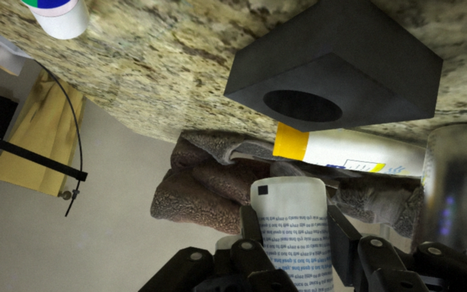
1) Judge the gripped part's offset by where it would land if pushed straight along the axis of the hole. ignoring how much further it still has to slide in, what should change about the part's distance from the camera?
make it closer
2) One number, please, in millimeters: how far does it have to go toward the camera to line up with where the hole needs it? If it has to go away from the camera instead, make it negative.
+11.7 mm
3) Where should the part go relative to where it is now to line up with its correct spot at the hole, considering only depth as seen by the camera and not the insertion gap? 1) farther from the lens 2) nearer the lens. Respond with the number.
2
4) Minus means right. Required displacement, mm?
1.7 mm
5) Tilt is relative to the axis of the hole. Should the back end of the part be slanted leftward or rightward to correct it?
It should be slanted leftward.
